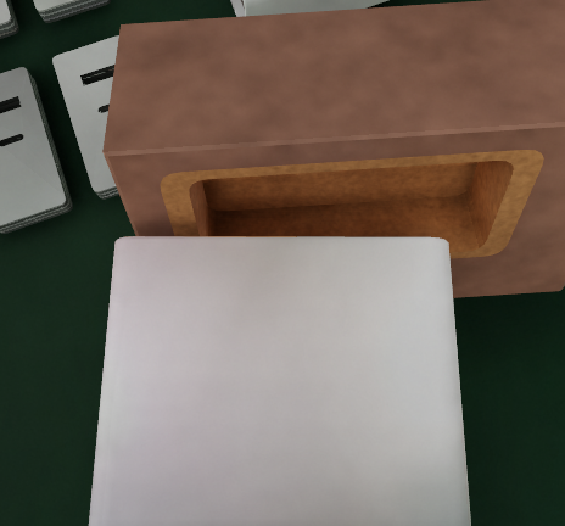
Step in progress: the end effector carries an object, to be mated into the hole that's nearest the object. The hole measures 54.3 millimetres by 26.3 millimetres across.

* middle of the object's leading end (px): (282, 261)
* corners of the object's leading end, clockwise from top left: (110, 235), (453, 236), (420, 283), (145, 282)
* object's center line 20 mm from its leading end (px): (281, 376)
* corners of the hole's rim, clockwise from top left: (185, 180), (518, 159), (482, 250), (208, 268)
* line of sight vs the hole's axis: 53°
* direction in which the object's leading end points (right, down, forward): [0.00, -0.95, 0.31]
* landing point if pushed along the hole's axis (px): (280, 228)

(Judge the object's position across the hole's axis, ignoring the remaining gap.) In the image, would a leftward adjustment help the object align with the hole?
No

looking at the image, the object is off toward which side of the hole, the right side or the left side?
the left side

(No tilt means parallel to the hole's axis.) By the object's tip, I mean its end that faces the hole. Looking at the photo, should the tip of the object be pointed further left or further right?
It should be pointed further left.

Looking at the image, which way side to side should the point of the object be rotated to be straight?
Left

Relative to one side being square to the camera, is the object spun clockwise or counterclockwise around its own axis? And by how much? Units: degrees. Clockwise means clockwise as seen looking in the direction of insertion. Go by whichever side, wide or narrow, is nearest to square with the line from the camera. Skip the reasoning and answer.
1° counterclockwise

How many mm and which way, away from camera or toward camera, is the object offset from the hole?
0.6 mm away from the camera.

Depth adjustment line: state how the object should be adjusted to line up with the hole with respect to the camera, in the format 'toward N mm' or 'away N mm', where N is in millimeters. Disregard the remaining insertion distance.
toward 0.6 mm

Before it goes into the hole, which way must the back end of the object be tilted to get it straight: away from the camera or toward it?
The back end must be tilted 15° toward the camera.

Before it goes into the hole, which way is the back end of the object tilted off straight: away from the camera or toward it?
The back end is tilted 15° away from the camera.

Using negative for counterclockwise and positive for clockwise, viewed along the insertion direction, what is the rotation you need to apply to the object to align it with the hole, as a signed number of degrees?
-2°

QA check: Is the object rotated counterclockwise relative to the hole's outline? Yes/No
No
